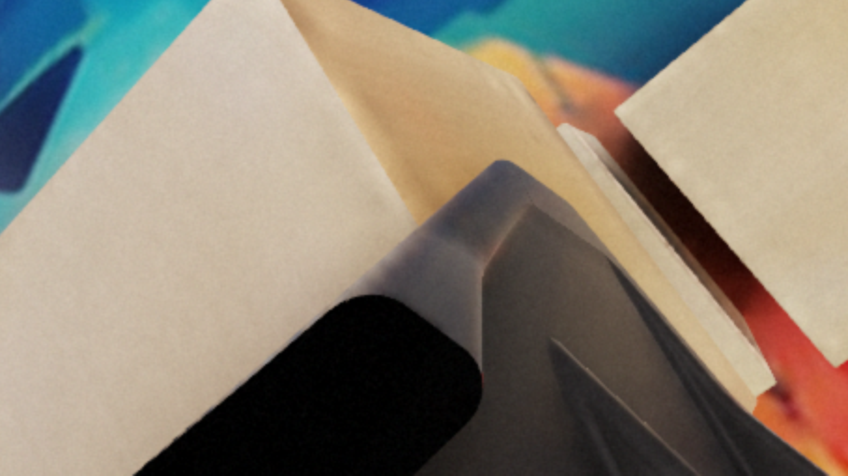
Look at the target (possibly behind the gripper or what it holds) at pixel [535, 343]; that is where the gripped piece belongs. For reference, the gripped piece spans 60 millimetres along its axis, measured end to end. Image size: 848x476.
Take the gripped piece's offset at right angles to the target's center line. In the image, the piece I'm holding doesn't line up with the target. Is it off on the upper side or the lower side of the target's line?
upper

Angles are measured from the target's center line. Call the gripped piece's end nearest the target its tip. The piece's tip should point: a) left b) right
a

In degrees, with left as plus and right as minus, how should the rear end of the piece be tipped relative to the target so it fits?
-12°

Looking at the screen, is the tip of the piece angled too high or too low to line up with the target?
Too low

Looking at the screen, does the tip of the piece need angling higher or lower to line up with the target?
Higher

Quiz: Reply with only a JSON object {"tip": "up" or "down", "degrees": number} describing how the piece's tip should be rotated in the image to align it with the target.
{"tip": "up", "degrees": 4}

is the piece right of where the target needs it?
no

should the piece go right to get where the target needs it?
yes

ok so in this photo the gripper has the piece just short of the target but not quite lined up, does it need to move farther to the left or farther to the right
farther to the right
